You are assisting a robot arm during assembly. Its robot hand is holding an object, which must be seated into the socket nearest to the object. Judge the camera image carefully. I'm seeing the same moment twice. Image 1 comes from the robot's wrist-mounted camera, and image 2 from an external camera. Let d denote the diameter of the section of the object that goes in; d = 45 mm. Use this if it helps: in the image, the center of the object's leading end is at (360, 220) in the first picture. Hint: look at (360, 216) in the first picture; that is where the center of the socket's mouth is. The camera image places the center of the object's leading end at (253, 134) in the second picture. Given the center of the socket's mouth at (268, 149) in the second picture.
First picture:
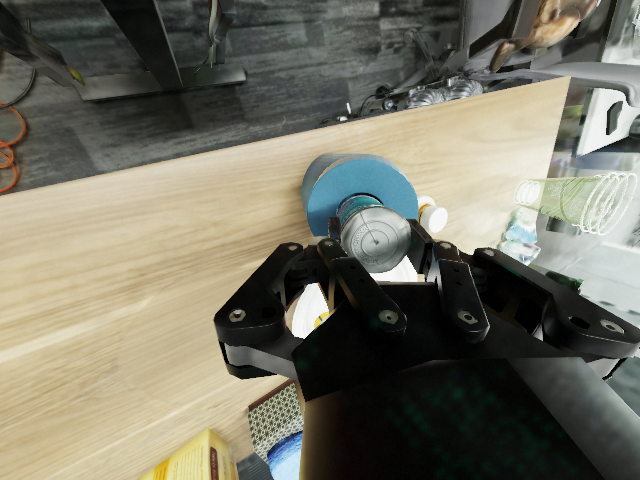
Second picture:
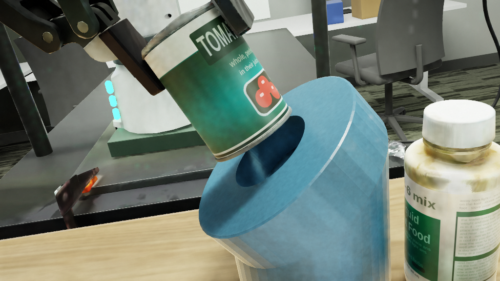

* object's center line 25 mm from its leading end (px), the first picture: (365, 227)
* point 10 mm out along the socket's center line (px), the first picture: (360, 220)
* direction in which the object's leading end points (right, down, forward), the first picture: [0.02, -0.30, 0.95]
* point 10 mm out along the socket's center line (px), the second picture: (255, 137)
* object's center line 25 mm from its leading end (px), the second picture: (225, 92)
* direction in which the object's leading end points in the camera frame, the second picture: [0.56, 0.80, 0.21]
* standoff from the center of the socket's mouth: 11.2 mm
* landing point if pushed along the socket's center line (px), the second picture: (268, 149)
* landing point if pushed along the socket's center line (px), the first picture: (360, 215)
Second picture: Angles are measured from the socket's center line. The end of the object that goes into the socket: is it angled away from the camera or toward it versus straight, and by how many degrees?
Toward the camera, 9°
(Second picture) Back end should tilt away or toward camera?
toward
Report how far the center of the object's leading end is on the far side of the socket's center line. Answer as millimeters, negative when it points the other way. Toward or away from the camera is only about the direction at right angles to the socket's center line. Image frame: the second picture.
0.8
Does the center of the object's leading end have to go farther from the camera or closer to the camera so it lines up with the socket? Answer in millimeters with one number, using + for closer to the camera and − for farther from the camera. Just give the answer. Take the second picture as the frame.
0.8
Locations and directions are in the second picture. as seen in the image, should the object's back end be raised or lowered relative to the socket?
it should be lowered.
